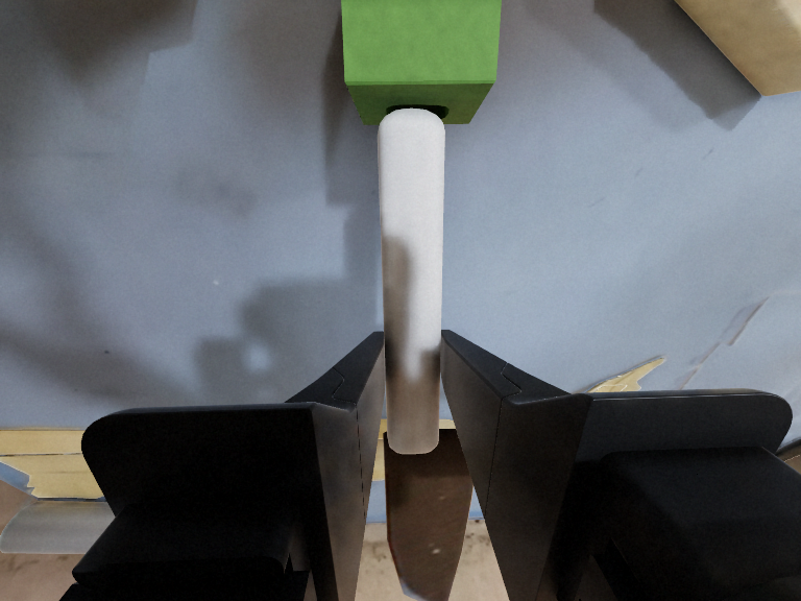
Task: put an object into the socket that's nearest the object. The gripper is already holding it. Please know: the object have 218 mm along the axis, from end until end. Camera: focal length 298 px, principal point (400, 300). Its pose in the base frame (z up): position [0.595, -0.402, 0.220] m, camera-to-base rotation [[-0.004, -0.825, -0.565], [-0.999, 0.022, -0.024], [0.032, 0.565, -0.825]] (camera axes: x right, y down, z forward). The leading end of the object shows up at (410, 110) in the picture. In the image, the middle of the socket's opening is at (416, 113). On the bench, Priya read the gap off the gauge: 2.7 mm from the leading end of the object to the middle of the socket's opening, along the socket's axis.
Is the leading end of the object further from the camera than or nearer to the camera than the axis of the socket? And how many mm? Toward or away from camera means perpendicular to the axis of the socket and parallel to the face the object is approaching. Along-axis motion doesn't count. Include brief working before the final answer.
Leading end at (410, 110), socket at (416, 113)
Gap along the axis ≈ 2.7 mm
Pushed straight in, it lands at (410, 99)
Its miss has a component of 13.7 px nearer to the camera
Scale that way ≈ 1.24 px/mm
Offset = 13.7 / 1.24 = 11.0 mm
Answer: 11.0 mm nearer
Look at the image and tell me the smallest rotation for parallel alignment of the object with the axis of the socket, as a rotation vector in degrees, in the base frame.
[0, 1, -1]
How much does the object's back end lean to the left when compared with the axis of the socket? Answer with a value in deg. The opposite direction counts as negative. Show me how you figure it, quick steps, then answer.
Leading end at (410, 110)
50 mm back along its center line: (411, 278)
If it were straight, that would be at (409, 279)
The difference has a component of 1.8 px to the right
At about 2.99 px/mm, that's 1.8 / 2.99 = 0.6 mm
Its back end leans asin(0.6 / 50) = 1° that way, so its leading end points to the left
Answer: -1
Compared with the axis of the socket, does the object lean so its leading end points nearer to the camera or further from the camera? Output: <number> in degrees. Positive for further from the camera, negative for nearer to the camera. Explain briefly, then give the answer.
Leading end at (410, 110)
50 mm back along its center line: (411, 278)
If it were straight, that would be at (409, 279)
The difference has a component of 0.4 px further from the camera
At about 0.53 px/mm, that's 0.4 / 0.53 = 0.8 mm
Its back end leans asin(0.8 / 50) = 1° that way, so its leading end points nearer to the camera
Answer: -1
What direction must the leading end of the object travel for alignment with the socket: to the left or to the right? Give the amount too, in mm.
1.9 mm right
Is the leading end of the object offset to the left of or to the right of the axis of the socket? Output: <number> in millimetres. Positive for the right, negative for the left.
-1.9
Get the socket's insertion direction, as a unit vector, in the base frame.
[0.94, -0.01, -0.34]
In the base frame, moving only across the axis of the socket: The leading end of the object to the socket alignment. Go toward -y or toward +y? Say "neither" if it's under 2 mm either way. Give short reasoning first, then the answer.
Move to the right ≈ 1.9 mm, along [0.01, -1.00, 0.07]
Move further from the camera ≈ 11.0 mm, along [-0.34, -0.07, -0.94]
y: 1.9 × -1.0 + 11.0 × -0.07 = -2.7 mm
Answer: -y
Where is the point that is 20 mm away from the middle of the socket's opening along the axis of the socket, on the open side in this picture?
(416, 179)
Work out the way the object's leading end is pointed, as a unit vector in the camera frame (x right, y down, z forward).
[-0.01, -0.97, -0.26]
